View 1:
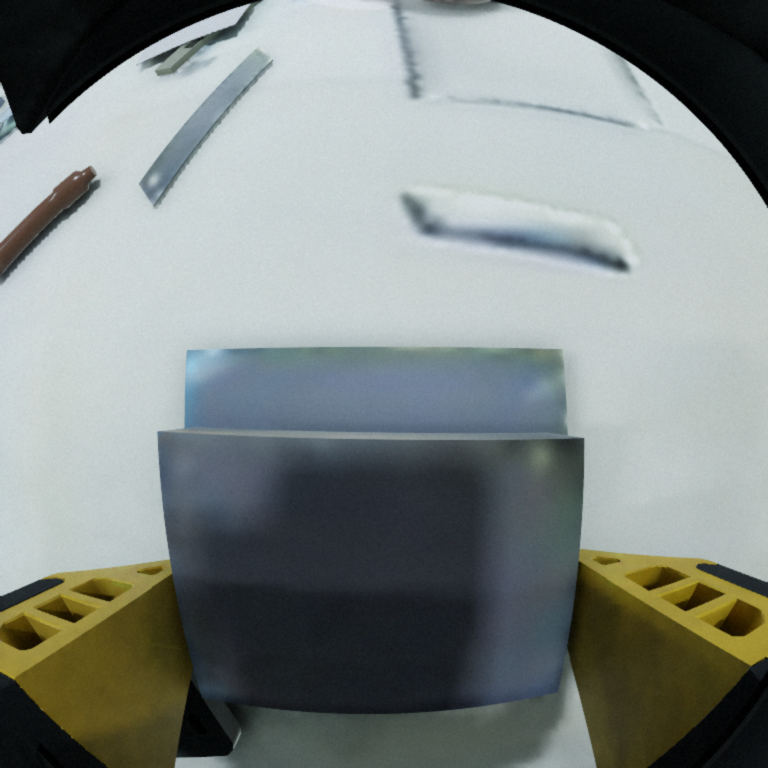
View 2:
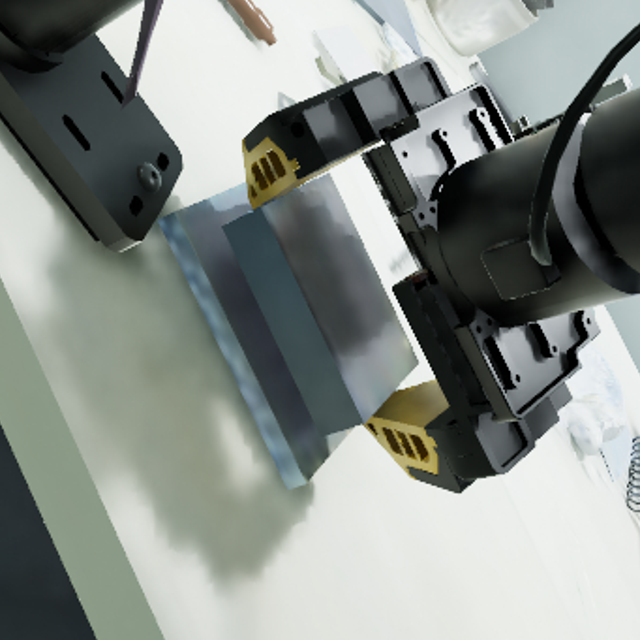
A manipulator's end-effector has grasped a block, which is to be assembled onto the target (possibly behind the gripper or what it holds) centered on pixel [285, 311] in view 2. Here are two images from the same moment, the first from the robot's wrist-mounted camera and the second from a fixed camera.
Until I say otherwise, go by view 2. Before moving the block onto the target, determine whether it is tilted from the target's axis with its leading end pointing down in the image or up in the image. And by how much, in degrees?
up, 1°
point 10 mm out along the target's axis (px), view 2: (305, 303)
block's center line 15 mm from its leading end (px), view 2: (335, 292)
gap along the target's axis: 0.015 m

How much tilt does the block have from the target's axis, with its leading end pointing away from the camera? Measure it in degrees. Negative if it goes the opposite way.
4

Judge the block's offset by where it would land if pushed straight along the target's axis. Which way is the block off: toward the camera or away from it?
Toward the camera, 9 mm.

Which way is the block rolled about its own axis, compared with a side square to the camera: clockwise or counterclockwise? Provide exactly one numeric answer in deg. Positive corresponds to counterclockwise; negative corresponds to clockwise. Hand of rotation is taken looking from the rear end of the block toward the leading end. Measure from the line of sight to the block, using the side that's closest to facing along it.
6
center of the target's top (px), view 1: (375, 516)
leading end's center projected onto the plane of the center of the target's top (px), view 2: (277, 316)
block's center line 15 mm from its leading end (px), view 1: (374, 588)
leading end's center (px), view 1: (374, 563)
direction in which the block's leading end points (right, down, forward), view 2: [-0.74, 0.39, 0.55]
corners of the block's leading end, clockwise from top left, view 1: (195, 427), (550, 424), (532, 653), (220, 657)

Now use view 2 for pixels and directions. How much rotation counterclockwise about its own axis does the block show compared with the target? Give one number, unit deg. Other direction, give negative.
0
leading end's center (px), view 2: (306, 304)

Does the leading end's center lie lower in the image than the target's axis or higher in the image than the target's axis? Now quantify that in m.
lower, 0.001 m
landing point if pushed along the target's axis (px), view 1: (375, 547)
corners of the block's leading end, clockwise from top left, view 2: (219, 222), (293, 189), (383, 376), (320, 436)

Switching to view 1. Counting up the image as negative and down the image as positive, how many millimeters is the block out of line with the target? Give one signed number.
+9 mm

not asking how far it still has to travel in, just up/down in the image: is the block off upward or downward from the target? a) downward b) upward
a

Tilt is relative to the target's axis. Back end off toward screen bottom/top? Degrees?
Toward screen bottom, 4°

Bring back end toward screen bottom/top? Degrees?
Toward screen top, 4°
